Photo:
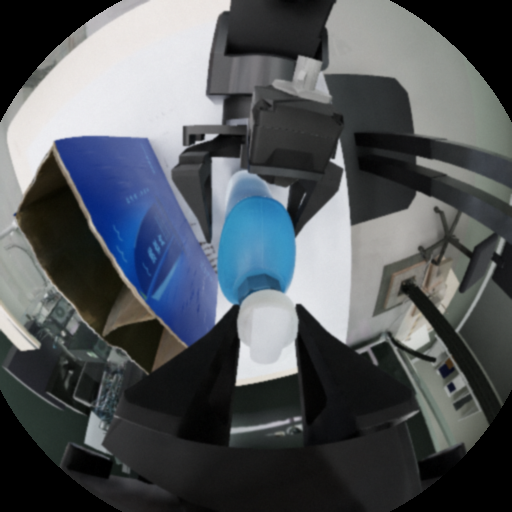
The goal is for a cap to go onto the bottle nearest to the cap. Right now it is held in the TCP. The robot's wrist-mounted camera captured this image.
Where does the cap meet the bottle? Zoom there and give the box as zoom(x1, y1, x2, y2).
zoom(200, 260, 320, 380)
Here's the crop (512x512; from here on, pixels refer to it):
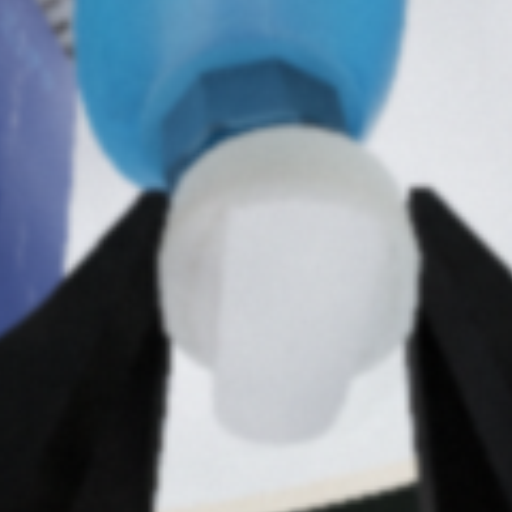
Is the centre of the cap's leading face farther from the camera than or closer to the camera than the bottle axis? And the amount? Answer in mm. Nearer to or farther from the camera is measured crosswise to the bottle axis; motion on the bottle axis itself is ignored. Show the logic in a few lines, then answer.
Leading end at [287, 230], bottle at [263, 185]
Gap along the axis ≈ 4.9 mm
Pushed straight on, it lands at [282, 203]
Its miss has a component of 21.6 px farther from the camera
Scale that way ≈ 5.09 px/mm
Offset = 21.6 / 5.09 = 4.2 mm
Final answer: Farther, 4.2 mm
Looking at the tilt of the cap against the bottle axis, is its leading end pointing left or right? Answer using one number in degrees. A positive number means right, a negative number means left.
6
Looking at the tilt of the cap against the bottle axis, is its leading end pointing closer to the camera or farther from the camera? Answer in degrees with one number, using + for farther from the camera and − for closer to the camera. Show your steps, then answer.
If it were straight, the cap would be seen about 49° from end-on
It's seen about 35° from end-on
Its rear end leans 49 - 35 = 14° closer to the camera, so its leading end points farther from the camera
Final answer: 14
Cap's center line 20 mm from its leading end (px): [289, 330]
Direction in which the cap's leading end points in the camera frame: [0.04, -0.31, 0.95]
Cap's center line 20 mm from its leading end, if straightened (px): [311, 356]
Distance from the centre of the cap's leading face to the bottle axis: 4.7 mm
